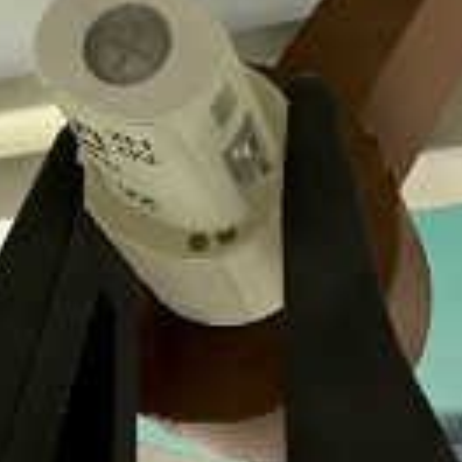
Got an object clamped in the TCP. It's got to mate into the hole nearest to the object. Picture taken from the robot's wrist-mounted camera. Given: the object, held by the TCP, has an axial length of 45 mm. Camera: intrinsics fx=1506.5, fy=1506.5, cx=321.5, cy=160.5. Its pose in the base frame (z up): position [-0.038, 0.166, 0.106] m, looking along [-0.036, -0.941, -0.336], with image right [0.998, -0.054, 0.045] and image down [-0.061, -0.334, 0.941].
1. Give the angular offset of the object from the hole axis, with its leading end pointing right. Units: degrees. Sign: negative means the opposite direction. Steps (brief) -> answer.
Leading end at [231, 236]
30 mm back along its center line: [169, 122]
If it were straight, that would be at [145, 134]
The difference has a component of 23.1 px right
At about 11.85 px/mm, that's 23.1 / 11.85 = 1.9 mm
Its rear end leans asin(1.9 / 30) = 4° that way, so its leading end points left
Final answer: -4

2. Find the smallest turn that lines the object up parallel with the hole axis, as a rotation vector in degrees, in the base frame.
[2, 0, 4]

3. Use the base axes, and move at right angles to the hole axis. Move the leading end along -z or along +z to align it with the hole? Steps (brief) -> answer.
Move right ≈ -4.6 mm, along [0.99, 0.12, 0.05]
Move toward the bottom of the picture ≈ -3.5 mm, along [-0.05, -0.01, 1.00]
z: -4.6 × 0.05 + -3.5 × 1.0 = -3.7 mm
Final answer: -z

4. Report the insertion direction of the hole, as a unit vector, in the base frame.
[0.12, -0.99, 0.00]

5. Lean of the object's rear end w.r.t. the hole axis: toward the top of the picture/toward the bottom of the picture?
up

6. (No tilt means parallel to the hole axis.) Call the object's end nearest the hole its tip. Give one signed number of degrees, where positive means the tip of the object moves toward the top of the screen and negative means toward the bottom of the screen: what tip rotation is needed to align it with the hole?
2

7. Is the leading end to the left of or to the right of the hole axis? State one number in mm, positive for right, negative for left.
+4.6

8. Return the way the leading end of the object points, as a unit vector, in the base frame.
[0.06, -1.00, 0.03]

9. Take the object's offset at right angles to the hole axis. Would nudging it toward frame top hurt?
No

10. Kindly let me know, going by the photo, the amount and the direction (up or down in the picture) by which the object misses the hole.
Down, 3.5 mm
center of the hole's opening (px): [213, 234]
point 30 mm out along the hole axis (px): [131, 141]
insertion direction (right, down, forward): [0.18, 0.32, 0.93]
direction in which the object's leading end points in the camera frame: [0.11, 0.36, 0.93]
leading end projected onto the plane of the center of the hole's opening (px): [254, 263]
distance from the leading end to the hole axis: 5.8 mm
